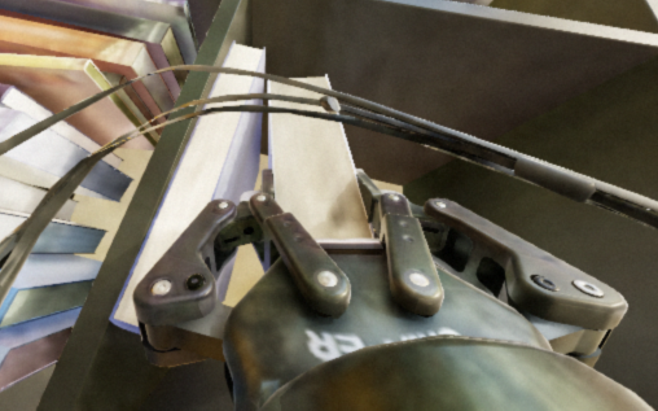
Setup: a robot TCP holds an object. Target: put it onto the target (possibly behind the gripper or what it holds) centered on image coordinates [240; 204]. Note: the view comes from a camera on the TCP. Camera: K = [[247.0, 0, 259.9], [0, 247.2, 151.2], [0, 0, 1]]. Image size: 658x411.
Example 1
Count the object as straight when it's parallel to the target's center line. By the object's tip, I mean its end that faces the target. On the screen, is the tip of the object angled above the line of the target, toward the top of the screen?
No
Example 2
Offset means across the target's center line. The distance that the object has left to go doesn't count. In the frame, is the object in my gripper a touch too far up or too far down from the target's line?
down
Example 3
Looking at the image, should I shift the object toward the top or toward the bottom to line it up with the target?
Shift it toward the top of the image.
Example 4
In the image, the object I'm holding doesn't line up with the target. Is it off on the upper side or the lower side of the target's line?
lower
